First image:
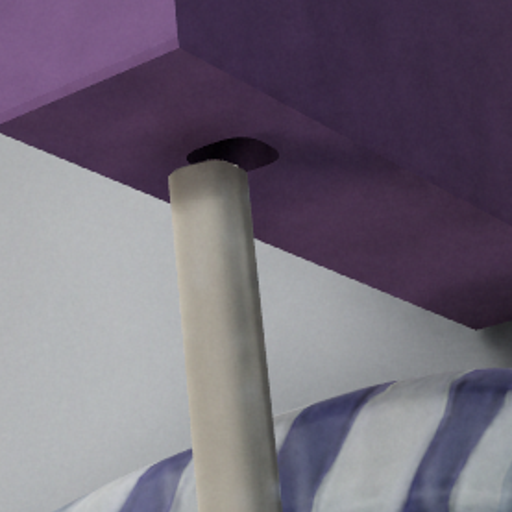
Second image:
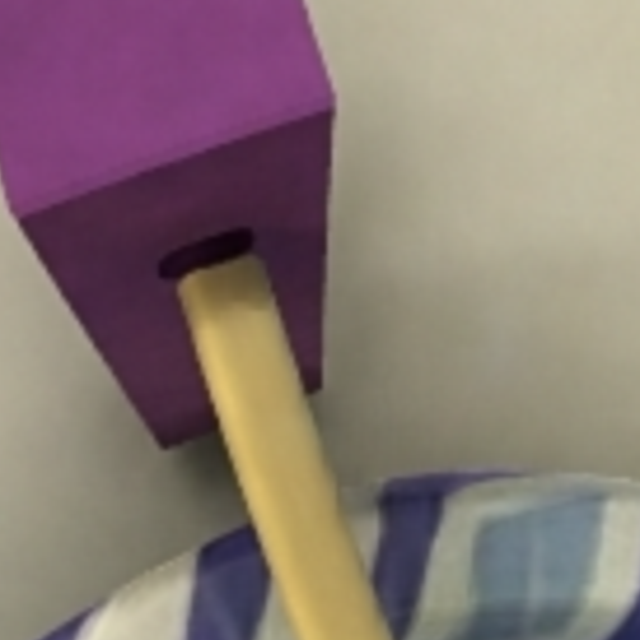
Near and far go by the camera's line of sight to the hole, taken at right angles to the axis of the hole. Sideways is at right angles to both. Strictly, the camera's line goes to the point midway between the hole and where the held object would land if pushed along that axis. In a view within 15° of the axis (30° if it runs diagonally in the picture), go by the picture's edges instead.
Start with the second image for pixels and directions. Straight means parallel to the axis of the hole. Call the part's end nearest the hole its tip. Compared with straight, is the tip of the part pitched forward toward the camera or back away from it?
The tip is pitched forward toward the camera.

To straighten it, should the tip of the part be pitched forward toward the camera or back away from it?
The tip should be pitched back away from the camera.

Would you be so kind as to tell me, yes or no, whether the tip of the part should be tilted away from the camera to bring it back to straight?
Yes

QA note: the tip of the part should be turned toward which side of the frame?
Left

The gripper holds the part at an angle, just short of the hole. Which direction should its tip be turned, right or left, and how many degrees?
Left, 2 degrees

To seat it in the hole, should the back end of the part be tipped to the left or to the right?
right

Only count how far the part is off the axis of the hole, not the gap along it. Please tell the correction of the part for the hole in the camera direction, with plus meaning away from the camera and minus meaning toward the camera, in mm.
+3.8 mm

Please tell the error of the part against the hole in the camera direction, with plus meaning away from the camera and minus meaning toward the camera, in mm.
-3.8 mm

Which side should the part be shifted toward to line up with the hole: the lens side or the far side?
the far side
